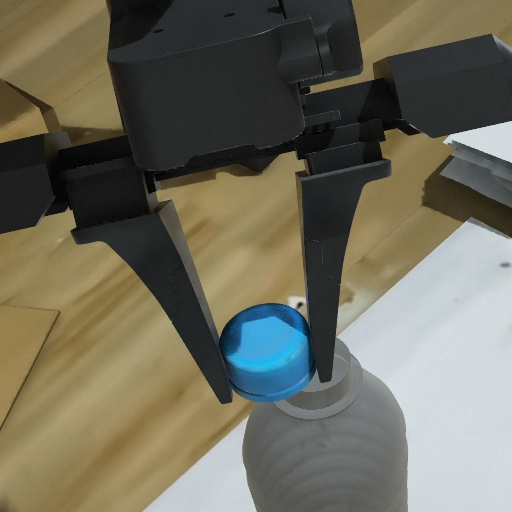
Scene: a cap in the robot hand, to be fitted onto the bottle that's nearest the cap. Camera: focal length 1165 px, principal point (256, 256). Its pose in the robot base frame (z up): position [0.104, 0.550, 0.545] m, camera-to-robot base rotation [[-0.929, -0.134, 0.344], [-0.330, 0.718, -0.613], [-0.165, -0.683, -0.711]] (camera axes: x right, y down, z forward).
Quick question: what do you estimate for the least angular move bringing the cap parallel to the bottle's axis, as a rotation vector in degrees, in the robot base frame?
[-2, -3, 0]

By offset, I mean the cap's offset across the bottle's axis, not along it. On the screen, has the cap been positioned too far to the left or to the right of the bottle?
It has been positioned too far to the left.

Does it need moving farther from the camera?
Yes.

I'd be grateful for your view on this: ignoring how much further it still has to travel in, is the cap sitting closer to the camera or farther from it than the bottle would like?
closer

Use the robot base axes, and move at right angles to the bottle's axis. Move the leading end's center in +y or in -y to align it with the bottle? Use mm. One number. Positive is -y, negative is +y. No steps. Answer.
7.9

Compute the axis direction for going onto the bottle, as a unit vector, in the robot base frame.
[0.00, 0.00, -1.00]

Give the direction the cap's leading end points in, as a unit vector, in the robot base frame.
[-0.05, 0.04, -1.00]

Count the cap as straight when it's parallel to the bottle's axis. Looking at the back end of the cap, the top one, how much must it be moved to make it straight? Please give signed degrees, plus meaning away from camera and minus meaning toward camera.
-3°

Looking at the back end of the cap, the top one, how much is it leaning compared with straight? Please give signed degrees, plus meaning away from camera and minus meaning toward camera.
+3°

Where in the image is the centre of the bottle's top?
(313, 361)

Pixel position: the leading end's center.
(271, 366)

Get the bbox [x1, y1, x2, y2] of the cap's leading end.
[226, 331, 317, 402]

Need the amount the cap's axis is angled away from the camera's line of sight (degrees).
42

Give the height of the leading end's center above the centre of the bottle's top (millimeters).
4.1

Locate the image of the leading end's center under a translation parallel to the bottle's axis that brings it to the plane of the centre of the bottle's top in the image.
(273, 373)

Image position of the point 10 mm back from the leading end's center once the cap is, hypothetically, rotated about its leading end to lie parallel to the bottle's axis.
(267, 347)
